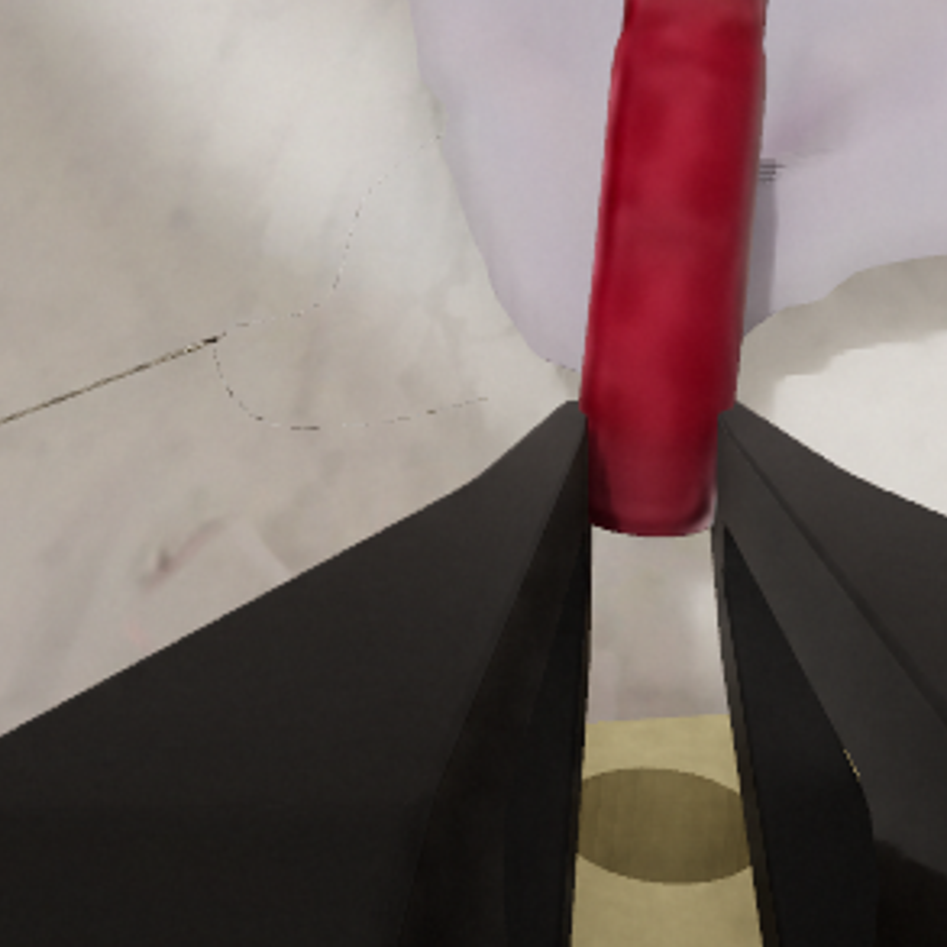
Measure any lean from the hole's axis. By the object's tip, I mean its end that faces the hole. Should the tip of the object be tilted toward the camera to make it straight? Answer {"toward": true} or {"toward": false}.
{"toward": true}
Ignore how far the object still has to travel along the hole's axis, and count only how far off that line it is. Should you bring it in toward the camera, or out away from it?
Out away from it
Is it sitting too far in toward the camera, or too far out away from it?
Too far in toward the camera
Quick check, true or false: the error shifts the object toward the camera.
True
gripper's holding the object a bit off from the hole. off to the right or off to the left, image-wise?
to the left
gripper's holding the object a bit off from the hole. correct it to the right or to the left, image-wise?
to the right
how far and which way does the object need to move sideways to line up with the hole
5 mm right
